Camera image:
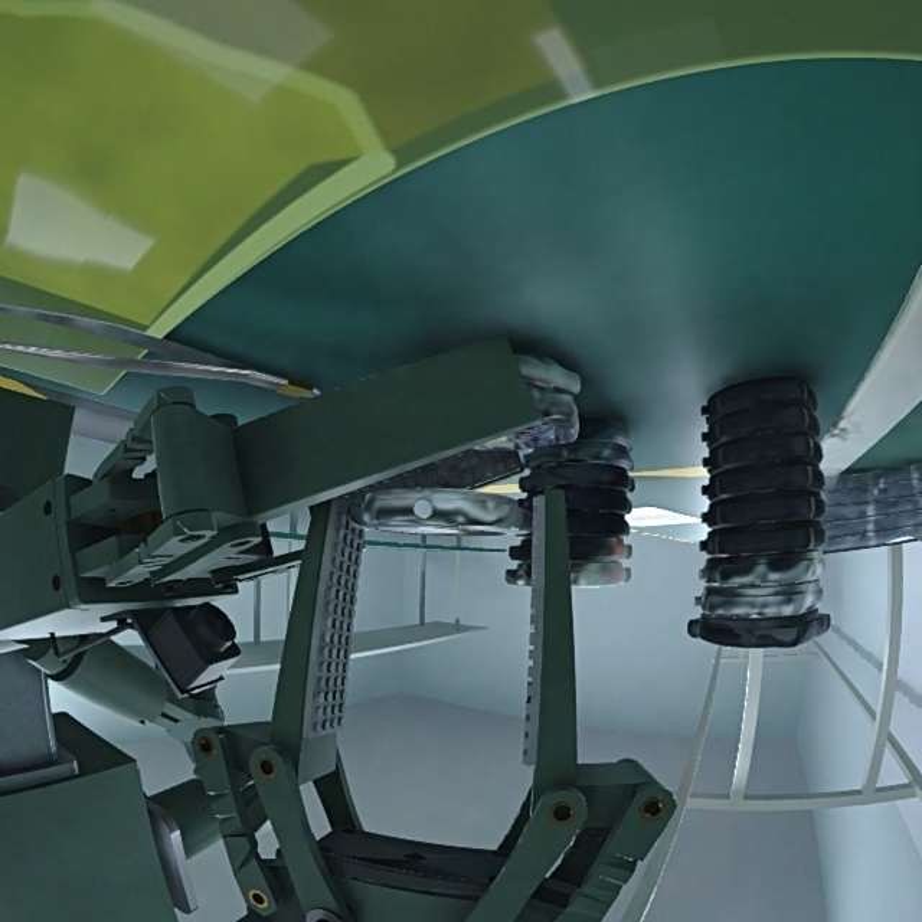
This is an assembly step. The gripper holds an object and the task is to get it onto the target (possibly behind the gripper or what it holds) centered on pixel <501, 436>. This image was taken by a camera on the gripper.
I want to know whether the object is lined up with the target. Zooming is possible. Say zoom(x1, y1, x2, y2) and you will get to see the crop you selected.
zoom(150, 230, 650, 730)
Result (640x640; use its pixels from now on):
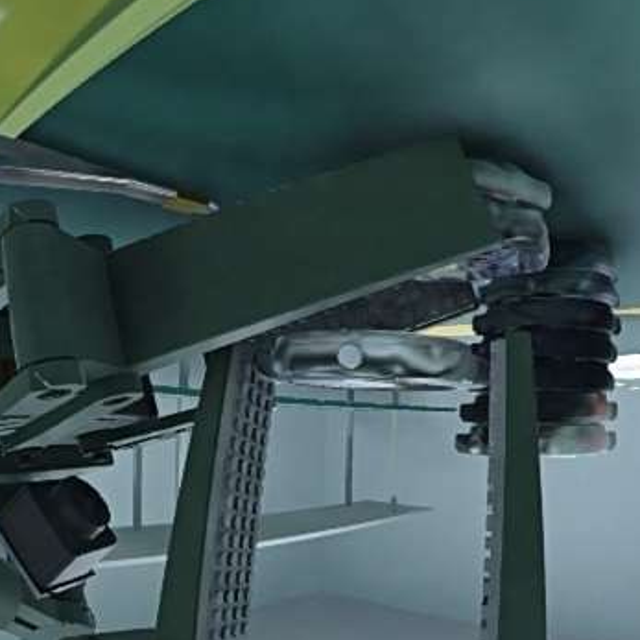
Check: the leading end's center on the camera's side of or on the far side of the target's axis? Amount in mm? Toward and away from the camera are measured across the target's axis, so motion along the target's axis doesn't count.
7 mm to the camera's side
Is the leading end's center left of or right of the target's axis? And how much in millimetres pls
17 mm left
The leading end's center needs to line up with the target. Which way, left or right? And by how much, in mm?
17 mm right
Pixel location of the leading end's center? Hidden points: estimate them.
(374, 343)
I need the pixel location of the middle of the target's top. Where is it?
(450, 263)
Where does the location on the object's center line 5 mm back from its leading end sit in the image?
(373, 366)
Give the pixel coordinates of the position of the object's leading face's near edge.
(366, 328)
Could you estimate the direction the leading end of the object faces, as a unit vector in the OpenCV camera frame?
[0.03, -0.98, 0.21]
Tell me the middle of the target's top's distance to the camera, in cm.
13.8 cm
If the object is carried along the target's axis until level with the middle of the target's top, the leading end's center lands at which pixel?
(376, 254)
